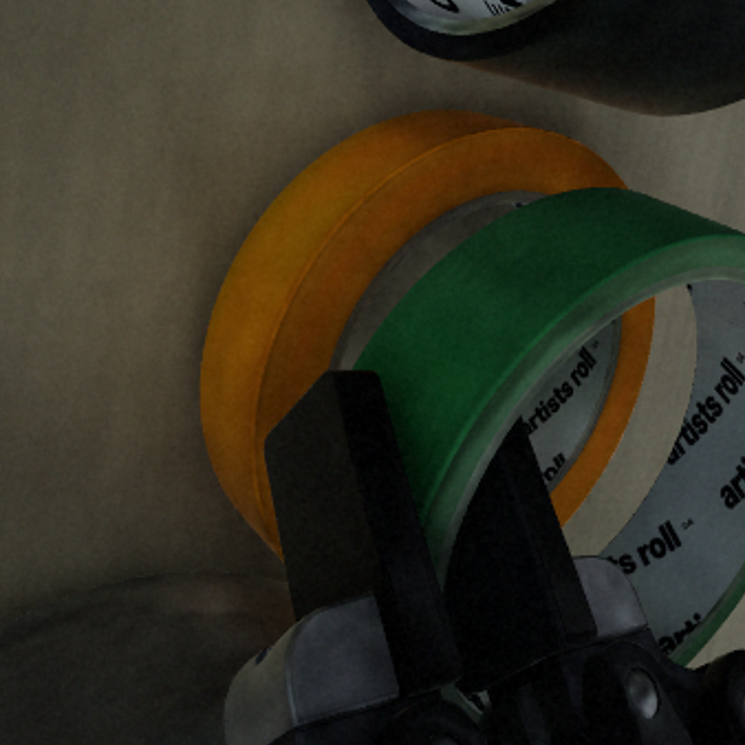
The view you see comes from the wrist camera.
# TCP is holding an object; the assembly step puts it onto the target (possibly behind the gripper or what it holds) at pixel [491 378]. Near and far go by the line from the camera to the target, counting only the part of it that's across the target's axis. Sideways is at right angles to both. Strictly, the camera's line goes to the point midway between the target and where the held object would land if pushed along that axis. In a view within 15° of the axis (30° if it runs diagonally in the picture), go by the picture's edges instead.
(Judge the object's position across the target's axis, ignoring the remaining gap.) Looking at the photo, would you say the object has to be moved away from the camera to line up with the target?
Yes
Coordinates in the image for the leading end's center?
[546, 432]
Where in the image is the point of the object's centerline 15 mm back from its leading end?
[603, 476]
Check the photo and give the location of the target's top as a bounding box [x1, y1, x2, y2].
[249, 126, 657, 616]
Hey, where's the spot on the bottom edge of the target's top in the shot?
[357, 615]
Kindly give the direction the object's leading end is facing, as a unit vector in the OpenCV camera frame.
[-0.58, -0.31, 0.75]
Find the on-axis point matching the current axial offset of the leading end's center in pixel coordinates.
[589, 434]
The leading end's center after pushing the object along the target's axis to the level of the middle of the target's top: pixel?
[448, 373]
